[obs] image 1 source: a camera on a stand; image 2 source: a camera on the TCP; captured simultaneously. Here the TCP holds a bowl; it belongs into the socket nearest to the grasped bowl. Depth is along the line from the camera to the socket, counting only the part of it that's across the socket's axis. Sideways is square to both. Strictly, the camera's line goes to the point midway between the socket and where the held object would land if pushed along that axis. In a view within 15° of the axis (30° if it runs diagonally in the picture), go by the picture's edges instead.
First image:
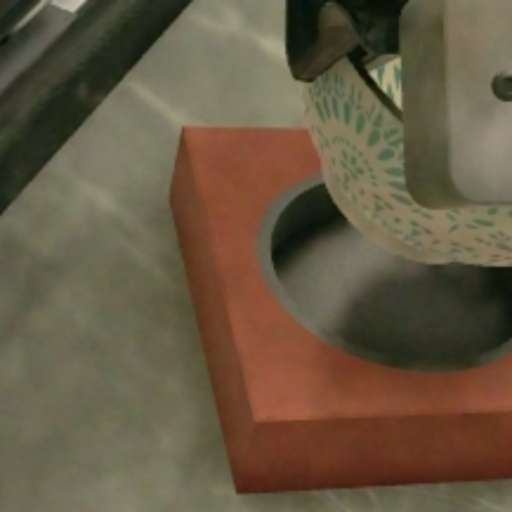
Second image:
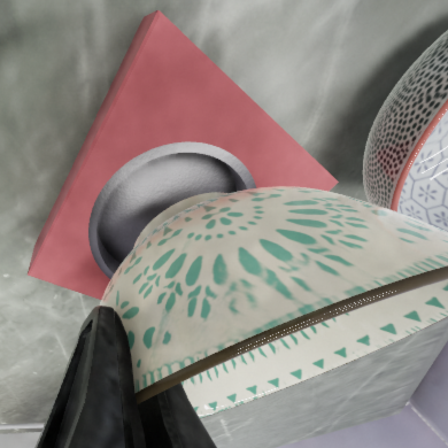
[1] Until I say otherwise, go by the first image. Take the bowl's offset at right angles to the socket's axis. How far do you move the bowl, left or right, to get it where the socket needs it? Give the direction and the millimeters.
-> 7 mm right

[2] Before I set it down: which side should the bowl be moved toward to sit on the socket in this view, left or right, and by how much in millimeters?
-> Right, 7 millimeters

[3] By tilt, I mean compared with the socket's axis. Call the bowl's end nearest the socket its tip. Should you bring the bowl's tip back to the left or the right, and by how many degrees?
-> The right, 16.9°

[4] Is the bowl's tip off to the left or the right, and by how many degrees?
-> The left, 16.9°

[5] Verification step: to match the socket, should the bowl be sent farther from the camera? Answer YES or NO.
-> NO

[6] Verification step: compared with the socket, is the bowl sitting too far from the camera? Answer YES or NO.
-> YES
